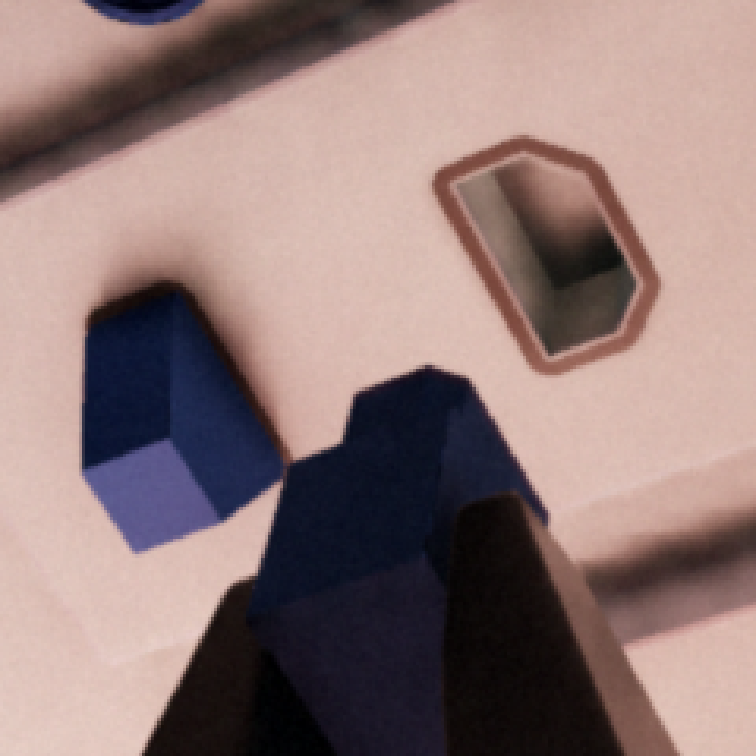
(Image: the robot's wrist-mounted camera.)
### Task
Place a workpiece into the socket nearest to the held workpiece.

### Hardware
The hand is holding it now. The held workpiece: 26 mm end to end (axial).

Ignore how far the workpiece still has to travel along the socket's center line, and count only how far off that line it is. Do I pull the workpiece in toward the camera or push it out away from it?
Push it out away from the camera, 3.2 mm.
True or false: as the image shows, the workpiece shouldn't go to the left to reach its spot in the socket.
True
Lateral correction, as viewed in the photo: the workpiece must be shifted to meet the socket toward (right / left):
Right
